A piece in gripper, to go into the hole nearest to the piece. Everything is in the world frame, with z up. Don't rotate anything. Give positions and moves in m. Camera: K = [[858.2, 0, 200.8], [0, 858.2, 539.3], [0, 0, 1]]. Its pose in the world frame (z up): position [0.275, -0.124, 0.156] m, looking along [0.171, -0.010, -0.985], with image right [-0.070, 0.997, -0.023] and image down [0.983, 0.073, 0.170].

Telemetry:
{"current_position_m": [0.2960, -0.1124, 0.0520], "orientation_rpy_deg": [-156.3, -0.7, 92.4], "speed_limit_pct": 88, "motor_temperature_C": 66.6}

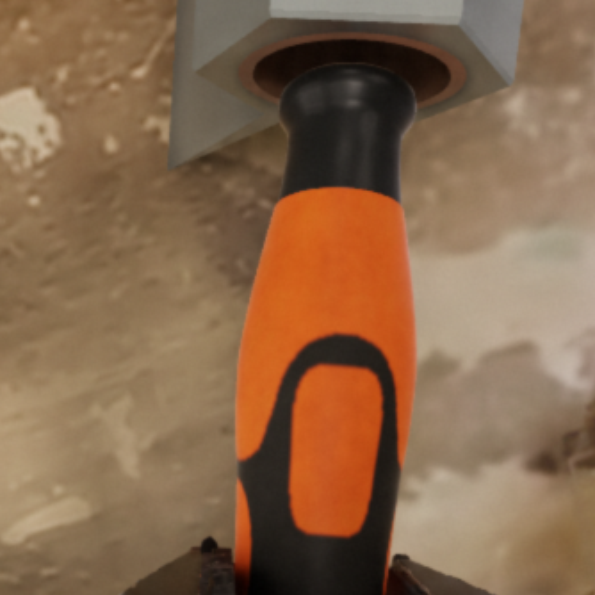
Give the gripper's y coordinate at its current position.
-0.1124
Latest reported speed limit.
88%
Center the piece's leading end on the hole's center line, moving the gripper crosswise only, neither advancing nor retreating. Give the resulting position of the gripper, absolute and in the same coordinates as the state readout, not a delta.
[0.2960, -0.1122, 0.0512]
